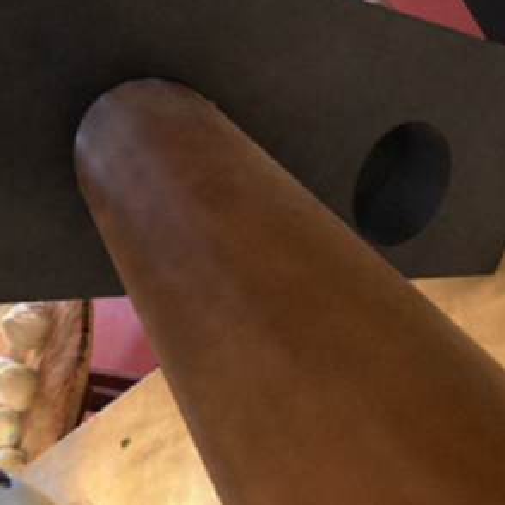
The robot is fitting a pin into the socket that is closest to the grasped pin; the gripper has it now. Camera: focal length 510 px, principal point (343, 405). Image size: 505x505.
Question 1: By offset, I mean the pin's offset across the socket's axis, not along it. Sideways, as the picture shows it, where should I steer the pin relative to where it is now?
Further right
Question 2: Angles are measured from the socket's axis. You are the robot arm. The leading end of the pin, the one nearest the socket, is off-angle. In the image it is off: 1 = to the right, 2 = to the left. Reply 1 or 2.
1
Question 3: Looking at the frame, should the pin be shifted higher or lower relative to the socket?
Lower
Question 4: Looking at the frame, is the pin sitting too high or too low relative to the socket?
Too high
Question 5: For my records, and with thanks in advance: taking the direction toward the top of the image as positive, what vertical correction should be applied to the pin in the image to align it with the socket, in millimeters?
-2.1 mm
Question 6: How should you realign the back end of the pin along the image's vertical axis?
Tilt it up
